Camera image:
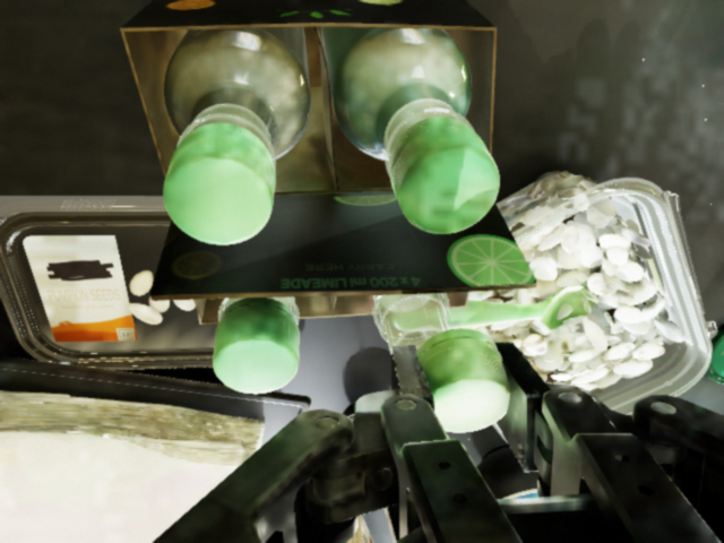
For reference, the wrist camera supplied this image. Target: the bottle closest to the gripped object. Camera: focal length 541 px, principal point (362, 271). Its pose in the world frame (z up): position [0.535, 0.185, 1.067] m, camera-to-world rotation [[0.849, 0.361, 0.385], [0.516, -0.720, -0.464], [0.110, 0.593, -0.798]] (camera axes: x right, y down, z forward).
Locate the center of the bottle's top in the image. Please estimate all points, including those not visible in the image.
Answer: (422, 350)
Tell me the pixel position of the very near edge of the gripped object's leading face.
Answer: (447, 329)
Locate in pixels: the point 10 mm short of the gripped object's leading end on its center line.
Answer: (461, 384)
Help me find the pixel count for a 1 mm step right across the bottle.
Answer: 3.2
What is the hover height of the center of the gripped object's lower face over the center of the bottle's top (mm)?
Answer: 6.6
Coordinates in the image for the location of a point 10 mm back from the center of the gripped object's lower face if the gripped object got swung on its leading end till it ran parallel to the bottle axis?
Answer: (464, 383)
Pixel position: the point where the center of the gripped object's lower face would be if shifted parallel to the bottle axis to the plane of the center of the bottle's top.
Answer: (450, 343)
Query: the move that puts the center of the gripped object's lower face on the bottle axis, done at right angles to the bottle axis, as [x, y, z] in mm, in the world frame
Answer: [-6.3, -6.2, 0.0]
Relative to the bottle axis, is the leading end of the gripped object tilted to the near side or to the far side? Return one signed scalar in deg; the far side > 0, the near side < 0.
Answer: 0
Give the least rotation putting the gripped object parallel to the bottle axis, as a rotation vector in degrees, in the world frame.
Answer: [-3, 2, 0]
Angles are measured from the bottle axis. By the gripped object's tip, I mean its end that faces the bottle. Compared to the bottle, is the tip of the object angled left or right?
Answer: Right.
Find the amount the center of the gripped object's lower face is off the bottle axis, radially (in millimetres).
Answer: 8.8
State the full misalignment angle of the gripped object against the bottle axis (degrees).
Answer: 4
